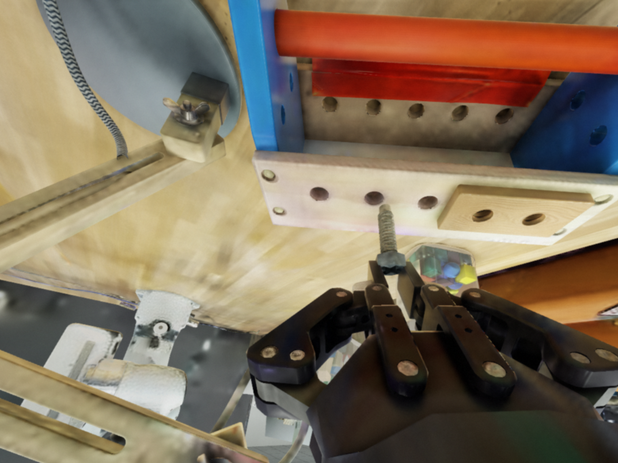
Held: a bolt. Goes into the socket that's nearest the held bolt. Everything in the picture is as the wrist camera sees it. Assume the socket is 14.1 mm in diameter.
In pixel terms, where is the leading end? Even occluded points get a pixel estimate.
[384, 207]
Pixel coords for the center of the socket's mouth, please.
[373, 198]
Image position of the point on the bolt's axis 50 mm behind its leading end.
[390, 269]
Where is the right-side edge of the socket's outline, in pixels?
[383, 198]
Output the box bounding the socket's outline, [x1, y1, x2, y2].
[364, 191, 383, 205]
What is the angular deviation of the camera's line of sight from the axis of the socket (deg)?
47 degrees
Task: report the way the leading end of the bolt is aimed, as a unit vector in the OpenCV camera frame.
[0.00, -0.92, 0.40]
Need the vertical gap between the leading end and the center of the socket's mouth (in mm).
7 mm
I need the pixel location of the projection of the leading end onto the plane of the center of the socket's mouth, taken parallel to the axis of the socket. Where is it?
[384, 200]
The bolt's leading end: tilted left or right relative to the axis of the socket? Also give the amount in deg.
Left, 4 degrees
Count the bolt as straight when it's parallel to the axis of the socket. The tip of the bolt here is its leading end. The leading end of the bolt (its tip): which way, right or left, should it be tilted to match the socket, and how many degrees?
Right, 4°
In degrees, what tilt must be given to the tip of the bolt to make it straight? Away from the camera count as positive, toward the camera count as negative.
+3°
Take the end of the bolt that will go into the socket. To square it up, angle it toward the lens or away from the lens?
Away from the lens
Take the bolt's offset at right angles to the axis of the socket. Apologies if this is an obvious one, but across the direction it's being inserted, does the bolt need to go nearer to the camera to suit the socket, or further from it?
nearer
